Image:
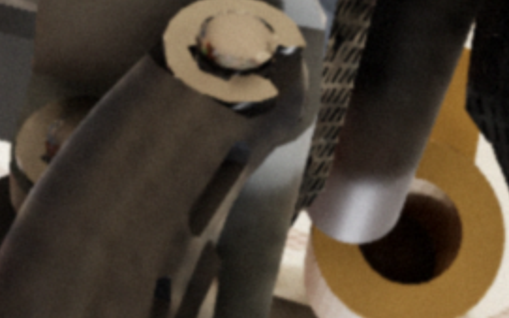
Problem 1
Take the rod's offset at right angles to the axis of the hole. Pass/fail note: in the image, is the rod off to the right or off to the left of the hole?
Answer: Off to the left
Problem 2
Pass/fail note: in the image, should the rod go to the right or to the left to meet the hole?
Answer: To the right
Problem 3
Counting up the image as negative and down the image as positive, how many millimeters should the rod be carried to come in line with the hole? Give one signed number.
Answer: +2.6 mm
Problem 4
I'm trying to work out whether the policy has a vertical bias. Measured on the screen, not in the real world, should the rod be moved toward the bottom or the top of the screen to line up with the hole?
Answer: Bottom
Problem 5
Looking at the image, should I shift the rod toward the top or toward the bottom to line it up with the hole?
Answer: Shift it toward the bottom of the image.
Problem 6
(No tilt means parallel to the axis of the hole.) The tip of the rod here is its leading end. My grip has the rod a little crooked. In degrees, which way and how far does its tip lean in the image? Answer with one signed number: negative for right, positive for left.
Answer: 7°
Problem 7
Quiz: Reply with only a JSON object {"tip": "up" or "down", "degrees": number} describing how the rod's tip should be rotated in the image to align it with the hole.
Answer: {"tip": "up", "degrees": 22}
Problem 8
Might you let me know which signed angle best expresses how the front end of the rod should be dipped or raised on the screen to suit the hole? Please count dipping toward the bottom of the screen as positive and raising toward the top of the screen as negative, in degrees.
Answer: -22°
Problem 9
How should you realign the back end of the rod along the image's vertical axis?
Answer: Tilt it down
